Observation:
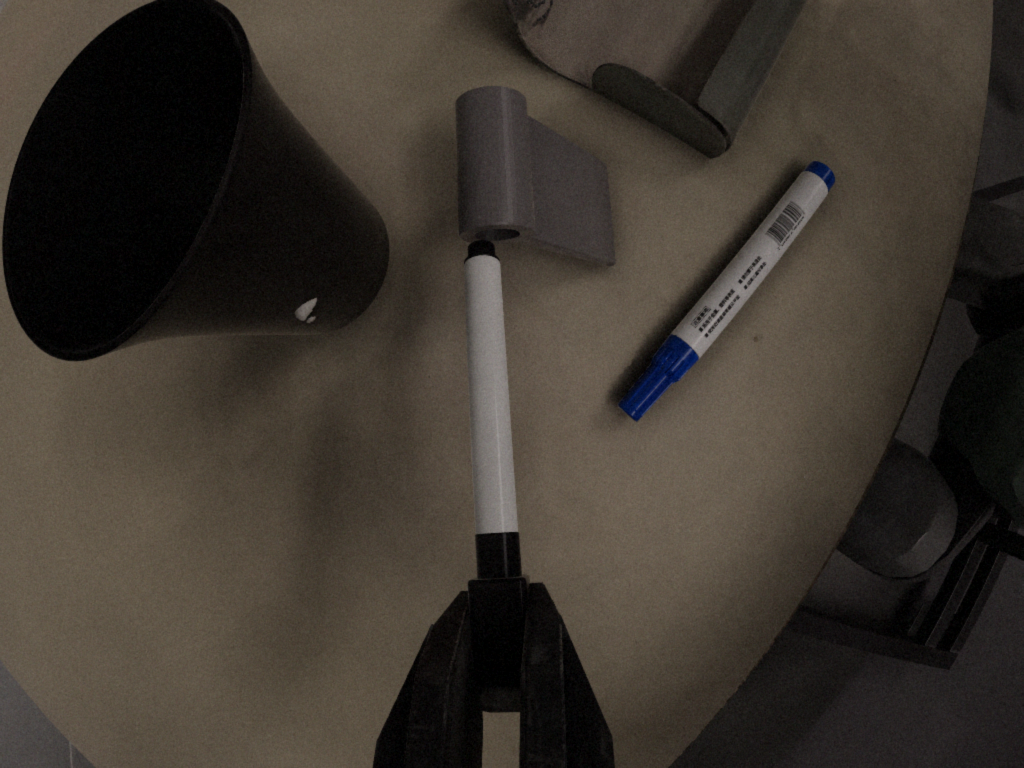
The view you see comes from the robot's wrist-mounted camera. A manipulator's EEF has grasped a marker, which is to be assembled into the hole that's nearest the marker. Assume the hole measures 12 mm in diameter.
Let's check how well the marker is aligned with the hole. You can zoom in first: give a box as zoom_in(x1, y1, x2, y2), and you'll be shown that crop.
zoom_in(400, 190, 540, 330)
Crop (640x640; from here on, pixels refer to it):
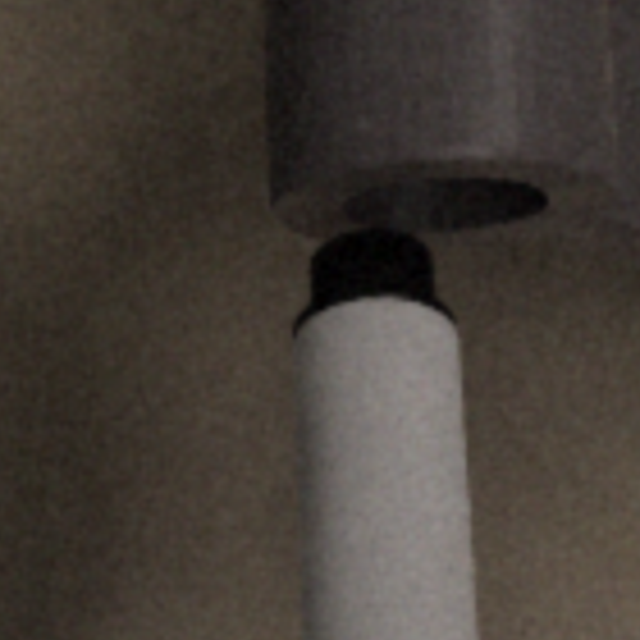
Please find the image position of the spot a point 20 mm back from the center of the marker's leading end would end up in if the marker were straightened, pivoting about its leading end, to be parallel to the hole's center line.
[388, 608]
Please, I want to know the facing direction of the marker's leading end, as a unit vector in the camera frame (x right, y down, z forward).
[-0.07, -0.95, 0.31]
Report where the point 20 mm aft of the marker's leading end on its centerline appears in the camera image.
[386, 574]
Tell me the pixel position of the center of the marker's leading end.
[371, 261]
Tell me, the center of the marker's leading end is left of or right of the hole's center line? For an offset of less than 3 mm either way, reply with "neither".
left
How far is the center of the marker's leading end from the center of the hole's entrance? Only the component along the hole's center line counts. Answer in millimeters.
3.4 mm
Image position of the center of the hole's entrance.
[444, 205]
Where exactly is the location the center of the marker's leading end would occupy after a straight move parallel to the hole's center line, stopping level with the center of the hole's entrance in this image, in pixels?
[369, 204]
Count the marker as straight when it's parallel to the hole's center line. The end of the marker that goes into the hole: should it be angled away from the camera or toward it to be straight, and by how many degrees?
Toward the camera, 20°
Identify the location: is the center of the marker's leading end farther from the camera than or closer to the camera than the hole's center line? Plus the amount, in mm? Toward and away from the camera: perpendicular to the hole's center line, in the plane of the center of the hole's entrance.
closer, 1.1 mm
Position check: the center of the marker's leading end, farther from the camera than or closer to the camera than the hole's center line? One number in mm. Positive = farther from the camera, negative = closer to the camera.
-1.1
